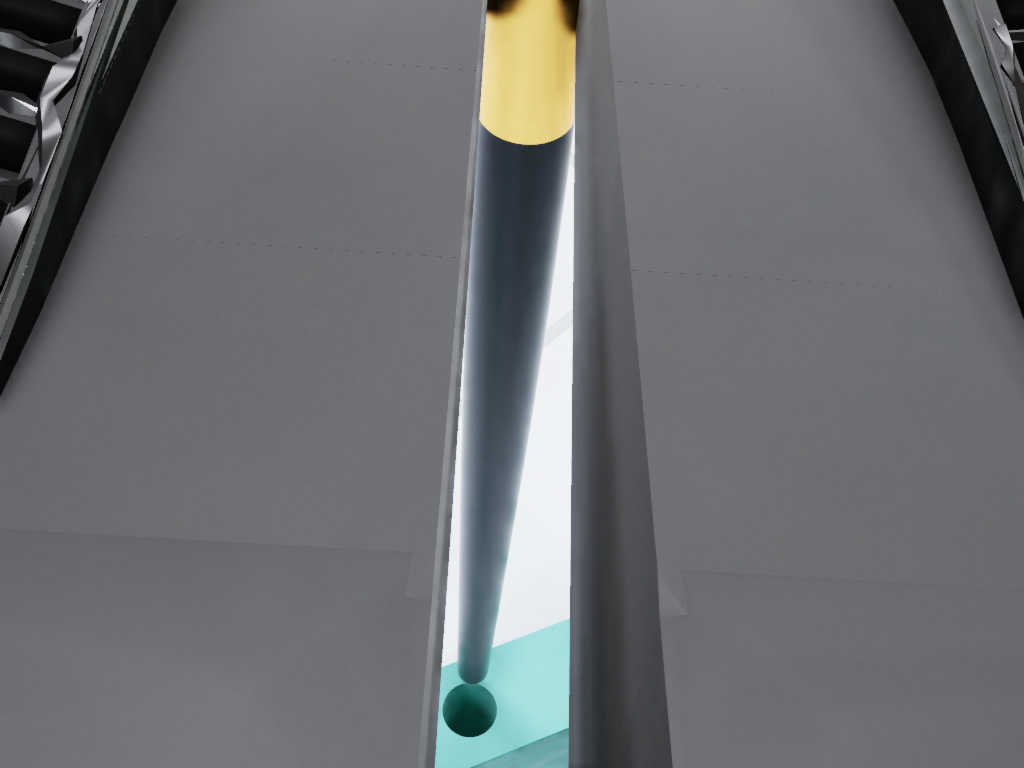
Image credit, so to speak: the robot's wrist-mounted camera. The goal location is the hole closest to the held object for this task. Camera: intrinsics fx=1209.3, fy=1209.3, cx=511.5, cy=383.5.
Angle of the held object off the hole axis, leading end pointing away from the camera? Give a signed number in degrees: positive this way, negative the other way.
-5
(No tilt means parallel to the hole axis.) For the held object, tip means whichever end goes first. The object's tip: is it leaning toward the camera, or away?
toward
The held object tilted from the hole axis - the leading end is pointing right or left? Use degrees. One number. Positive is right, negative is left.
1
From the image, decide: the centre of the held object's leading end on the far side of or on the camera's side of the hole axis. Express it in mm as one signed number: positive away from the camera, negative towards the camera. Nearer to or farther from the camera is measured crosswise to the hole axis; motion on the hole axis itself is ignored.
4.4
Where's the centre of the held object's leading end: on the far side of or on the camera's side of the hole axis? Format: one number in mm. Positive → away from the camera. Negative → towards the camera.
4.4
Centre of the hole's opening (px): [469, 709]
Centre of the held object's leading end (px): [472, 674]
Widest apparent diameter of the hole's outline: 55 px
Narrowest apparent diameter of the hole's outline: 54 px
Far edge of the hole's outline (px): [473, 683]
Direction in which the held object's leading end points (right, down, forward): [-0.06, 0.58, 0.81]
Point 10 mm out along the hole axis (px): [472, 690]
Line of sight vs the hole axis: 16 degrees
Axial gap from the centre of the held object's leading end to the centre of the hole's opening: 3.0 mm
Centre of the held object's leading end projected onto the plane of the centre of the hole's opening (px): [471, 680]
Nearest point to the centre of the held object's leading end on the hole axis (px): [470, 704]
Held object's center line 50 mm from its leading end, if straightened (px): [489, 541]
